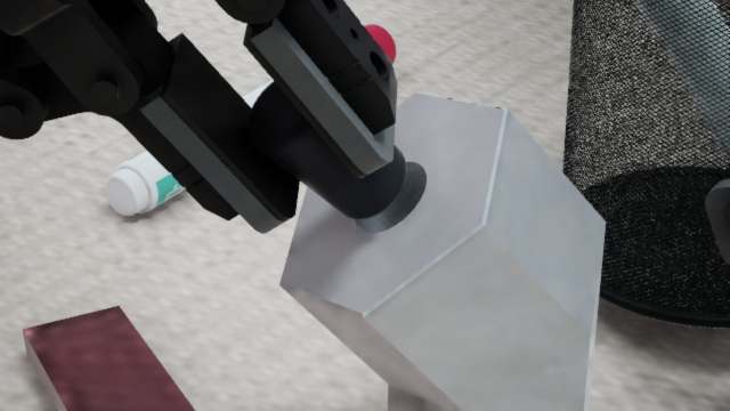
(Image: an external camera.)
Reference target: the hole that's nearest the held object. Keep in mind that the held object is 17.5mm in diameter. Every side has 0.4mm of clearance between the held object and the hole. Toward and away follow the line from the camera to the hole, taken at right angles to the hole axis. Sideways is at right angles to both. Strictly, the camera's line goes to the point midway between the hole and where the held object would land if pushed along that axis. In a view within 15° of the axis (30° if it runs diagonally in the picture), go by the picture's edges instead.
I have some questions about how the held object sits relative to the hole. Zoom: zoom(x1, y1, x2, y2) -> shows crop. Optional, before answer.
zoom(240, 20, 510, 290)
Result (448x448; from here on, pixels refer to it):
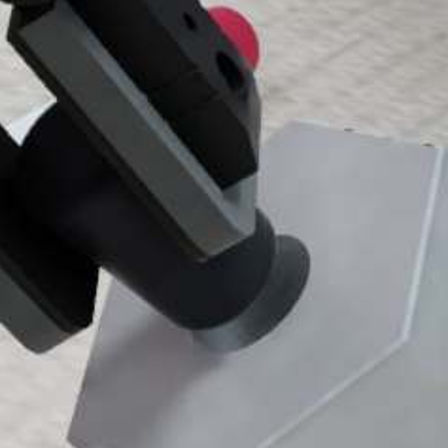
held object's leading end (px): [224, 272]
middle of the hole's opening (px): [249, 293]
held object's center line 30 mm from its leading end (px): [74, 152]
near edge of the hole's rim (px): [279, 324]
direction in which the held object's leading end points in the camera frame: [0.59, 0.46, 0.67]
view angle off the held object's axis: 48.2 degrees
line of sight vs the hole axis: 55.8 degrees
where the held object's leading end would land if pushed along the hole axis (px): [247, 295]
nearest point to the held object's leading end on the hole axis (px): [226, 270]
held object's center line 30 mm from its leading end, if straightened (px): [75, 120]
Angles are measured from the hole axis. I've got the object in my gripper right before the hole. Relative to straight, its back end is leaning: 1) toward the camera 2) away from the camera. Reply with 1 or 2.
1
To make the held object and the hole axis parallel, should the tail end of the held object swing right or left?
right
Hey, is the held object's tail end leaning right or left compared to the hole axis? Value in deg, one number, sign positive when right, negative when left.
-5.2
